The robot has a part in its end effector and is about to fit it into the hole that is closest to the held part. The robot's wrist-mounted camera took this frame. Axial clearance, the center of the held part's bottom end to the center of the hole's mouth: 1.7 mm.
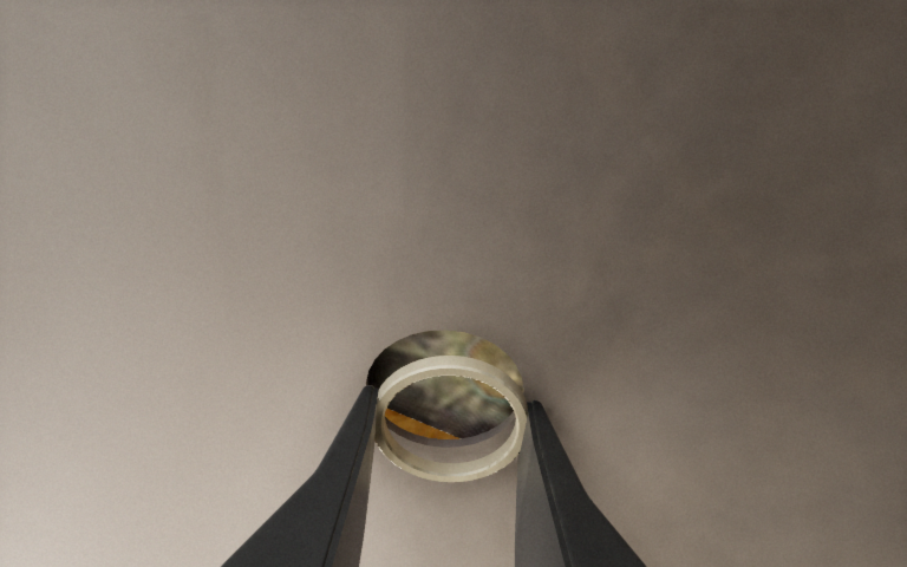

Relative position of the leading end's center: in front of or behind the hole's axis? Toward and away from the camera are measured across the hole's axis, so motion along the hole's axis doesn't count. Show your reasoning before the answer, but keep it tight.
Leading end at [450, 416], hole at [444, 392]
Gap along the axis ≈ 1.7 mm
Pushed straight in, it lands at [450, 409]
Its miss has a component of 17.4 px away from the viewer
Scale that way ≈ 3.76 px/mm
Offset = 17.4 / 3.76 = 4.6 mm
Answer: behind
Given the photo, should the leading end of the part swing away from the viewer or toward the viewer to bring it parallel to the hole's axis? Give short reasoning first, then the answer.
If it were straight, the part would be seen about 45° from end-on
It's seen about 43° from end-on
Its back end leans 45 - 43 = 2° toward the viewer, so its leading end points away from the viewer
Answer: toward
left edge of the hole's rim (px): [365, 387]
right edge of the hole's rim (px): [524, 396]
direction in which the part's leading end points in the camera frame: [0.02, -0.54, 0.84]
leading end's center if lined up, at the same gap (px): [444, 398]
